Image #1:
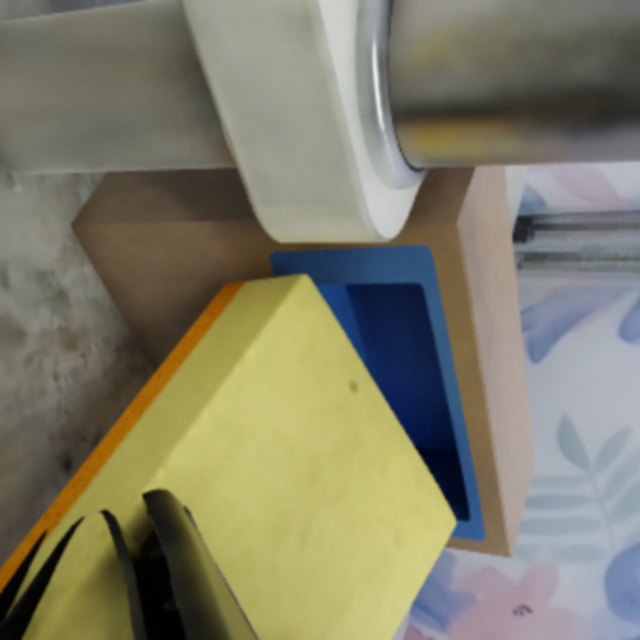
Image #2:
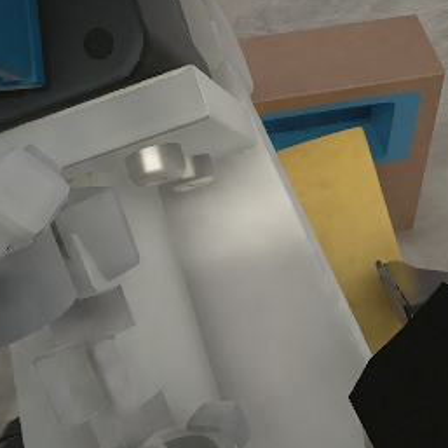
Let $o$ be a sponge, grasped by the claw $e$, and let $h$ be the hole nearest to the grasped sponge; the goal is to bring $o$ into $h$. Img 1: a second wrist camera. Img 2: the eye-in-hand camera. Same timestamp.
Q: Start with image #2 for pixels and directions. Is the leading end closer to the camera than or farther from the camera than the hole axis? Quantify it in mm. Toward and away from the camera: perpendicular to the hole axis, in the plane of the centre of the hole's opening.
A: 4.3 mm farther
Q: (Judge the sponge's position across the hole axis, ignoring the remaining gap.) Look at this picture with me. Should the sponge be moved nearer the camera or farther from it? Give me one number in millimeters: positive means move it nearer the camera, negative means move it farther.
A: +4.3 mm
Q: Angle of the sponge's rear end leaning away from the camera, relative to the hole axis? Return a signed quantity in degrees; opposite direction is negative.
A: +13
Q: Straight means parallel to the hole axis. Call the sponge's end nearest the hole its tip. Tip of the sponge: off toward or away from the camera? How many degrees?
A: Toward, 13°
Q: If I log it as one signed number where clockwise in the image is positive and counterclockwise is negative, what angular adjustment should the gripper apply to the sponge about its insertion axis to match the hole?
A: 14°
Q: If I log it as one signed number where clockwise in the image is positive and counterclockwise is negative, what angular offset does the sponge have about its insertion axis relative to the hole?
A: -14°
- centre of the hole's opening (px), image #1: [392, 416]
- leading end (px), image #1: [352, 406]
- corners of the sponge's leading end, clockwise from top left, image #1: [225, 274], [310, 271], [462, 520], [383, 503]
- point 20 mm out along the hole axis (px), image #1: [364, 497]
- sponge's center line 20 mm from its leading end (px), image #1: [300, 486]
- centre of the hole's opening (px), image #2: [278, 148]
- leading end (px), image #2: [256, 175]
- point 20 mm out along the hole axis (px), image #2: [291, 196]
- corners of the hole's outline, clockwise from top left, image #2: [152, 137], [395, 100], [388, 157], [168, 193]
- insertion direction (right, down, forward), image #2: [-0.21, -0.81, 0.55]
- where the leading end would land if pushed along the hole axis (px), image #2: [254, 164]
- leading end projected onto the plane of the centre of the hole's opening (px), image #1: [359, 388]
